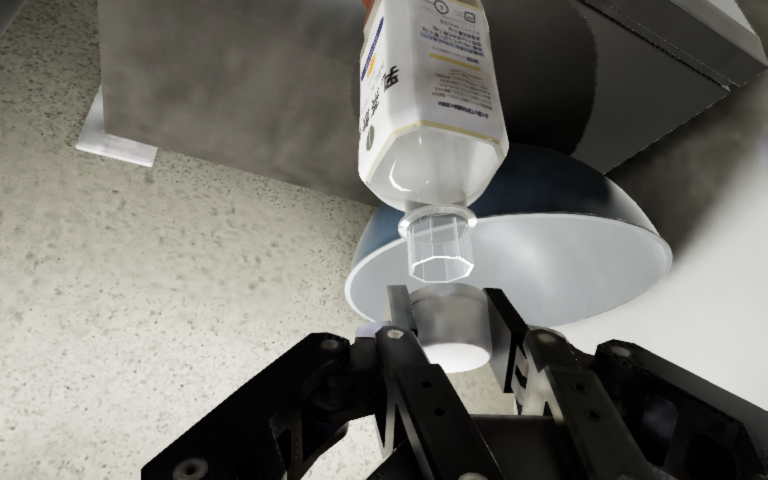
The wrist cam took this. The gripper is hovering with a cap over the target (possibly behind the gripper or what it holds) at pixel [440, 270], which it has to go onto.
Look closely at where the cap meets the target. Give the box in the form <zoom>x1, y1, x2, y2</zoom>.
<zoom>330, 240, 530, 440</zoom>
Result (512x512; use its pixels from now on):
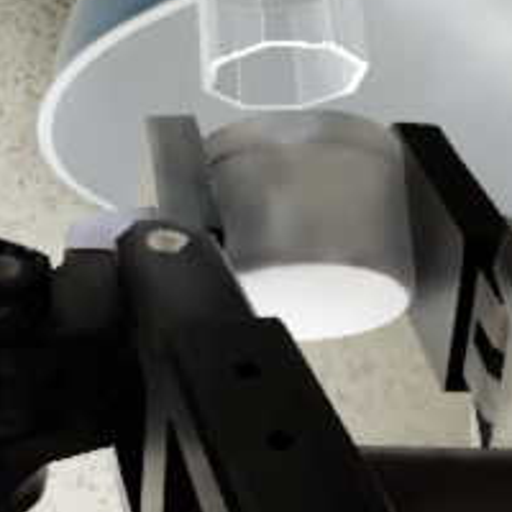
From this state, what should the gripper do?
Swing the cap's back end 8 deg further from the camera, pivoting on its leading end. Shift the cap 4.1 mm further from the camera. Then guide it straight on.
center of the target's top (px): (283, 78)
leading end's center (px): (293, 162)
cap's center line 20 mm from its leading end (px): (304, 292)
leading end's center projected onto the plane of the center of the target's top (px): (285, 66)
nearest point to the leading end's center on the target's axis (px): (291, 172)
